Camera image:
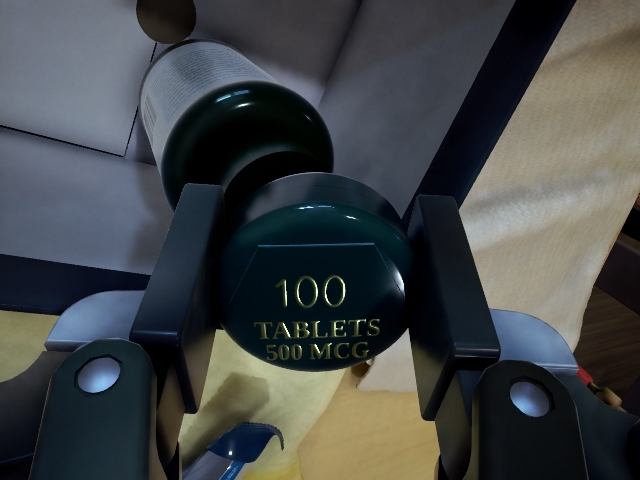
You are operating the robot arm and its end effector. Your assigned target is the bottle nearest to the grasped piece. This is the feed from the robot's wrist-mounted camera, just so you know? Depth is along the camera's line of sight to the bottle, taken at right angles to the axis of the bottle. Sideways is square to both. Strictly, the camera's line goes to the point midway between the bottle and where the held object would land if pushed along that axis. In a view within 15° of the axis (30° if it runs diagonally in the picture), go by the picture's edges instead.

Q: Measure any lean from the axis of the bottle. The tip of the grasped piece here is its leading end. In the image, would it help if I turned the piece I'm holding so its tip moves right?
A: No

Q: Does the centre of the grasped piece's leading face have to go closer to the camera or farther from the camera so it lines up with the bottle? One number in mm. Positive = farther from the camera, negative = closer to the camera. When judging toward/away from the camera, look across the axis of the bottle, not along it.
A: -0.6

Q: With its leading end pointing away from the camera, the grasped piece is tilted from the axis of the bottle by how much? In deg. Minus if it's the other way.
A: 10

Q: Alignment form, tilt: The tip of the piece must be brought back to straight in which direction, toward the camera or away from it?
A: The tip must be brought back 10° toward the camera.

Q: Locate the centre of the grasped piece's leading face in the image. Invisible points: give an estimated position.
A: (315,255)

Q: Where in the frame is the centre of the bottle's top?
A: (281,210)

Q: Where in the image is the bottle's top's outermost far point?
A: (310,250)

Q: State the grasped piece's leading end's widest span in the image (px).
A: 185

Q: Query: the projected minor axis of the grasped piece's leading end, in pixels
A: 154

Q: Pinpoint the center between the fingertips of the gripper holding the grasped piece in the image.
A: (318,225)

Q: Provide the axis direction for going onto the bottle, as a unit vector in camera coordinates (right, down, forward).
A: [-0.39, -0.49, 0.78]

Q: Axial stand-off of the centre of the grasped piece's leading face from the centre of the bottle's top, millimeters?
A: 21.1 mm

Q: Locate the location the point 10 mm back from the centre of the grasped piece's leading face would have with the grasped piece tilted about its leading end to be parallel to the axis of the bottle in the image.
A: (334,282)

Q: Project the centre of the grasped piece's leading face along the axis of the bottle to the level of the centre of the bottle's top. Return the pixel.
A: (283,211)

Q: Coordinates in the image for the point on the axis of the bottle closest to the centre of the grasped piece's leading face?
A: (313,254)

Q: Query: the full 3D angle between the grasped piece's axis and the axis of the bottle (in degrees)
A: 21
